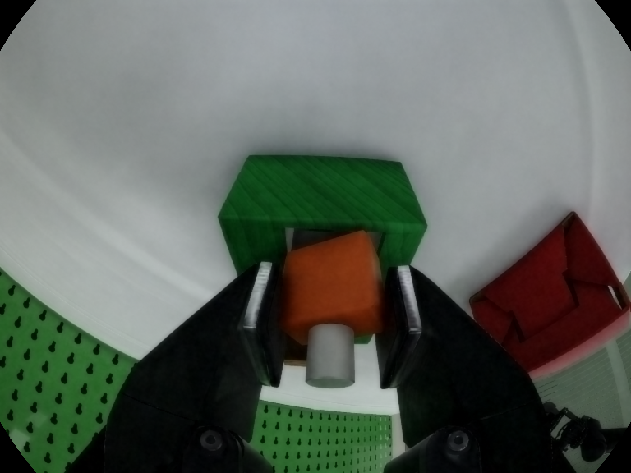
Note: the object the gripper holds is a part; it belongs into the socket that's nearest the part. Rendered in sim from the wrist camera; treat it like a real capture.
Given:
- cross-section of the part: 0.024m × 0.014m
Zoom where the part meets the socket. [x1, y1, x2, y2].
[190, 130, 450, 390]
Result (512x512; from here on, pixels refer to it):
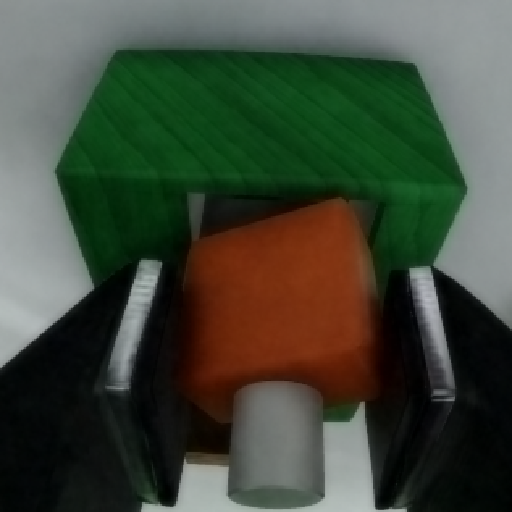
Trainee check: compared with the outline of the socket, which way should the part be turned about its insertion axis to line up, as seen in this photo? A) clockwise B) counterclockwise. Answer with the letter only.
A
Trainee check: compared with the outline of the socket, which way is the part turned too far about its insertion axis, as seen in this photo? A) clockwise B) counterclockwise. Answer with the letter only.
B
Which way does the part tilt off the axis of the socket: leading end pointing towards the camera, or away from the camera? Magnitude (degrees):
3 deg away
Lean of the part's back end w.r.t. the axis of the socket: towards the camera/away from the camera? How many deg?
3 deg towards
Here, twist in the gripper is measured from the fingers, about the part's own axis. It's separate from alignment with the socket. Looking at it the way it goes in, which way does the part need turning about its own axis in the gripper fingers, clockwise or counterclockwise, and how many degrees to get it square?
25° clockwise
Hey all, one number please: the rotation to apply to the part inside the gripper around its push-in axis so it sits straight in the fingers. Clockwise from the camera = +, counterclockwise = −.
25°
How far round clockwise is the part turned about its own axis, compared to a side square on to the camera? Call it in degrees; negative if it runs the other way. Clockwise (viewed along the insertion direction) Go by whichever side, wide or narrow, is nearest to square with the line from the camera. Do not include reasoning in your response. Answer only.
-23
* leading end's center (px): (279, 243)
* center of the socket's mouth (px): (280, 240)
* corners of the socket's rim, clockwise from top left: (184, 195), (382, 204), (359, 277), (191, 270)
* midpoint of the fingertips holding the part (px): (279, 339)
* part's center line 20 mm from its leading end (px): (278, 367)
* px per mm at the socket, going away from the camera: 4.5
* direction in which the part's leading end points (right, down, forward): [0.05, -0.69, 0.73]
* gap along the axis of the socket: 0.6 mm
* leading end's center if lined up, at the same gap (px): (280, 243)
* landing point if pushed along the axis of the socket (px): (279, 240)
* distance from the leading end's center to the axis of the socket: 0.1 mm
